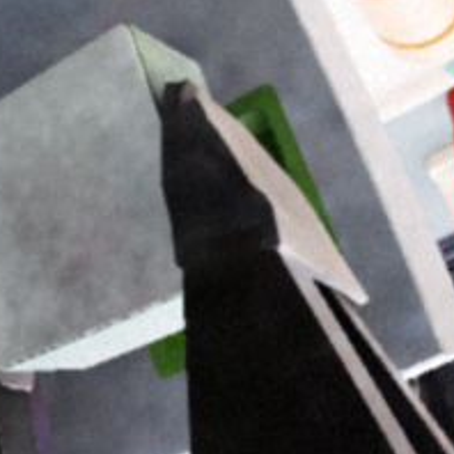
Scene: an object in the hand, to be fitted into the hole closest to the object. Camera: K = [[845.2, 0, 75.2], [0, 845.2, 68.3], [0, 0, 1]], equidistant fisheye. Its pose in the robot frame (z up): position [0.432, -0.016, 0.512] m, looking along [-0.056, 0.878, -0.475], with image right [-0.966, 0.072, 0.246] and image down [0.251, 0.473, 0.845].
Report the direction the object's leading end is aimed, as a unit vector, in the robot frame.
[-0.54, 0.84, 0.00]
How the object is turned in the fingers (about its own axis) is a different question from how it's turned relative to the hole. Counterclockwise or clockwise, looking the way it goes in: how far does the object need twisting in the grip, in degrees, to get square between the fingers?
clockwise, 3.9 degrees
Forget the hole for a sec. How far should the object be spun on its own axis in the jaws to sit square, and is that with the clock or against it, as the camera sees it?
3.9 degrees with the clock
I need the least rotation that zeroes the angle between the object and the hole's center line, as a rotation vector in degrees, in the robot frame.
[0, 0, 0]
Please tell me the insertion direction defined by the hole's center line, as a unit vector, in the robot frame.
[-0.55, 0.84, 0.00]
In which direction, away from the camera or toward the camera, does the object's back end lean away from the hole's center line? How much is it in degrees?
Toward, 0.1°
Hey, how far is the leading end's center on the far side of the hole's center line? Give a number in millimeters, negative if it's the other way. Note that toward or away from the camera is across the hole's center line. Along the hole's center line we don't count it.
-7
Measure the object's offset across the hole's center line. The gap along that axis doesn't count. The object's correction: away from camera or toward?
Away from the camera.
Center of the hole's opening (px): (216, 233)
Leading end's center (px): (140, 218)
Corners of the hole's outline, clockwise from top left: (114, 186), (261, 104), (333, 285), (168, 357)
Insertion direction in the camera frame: [0.59, 0.26, 0.77]
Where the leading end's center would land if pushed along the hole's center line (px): (246, 241)
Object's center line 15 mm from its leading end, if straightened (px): (83, 205)
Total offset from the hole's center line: 7 mm
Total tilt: 0.1°
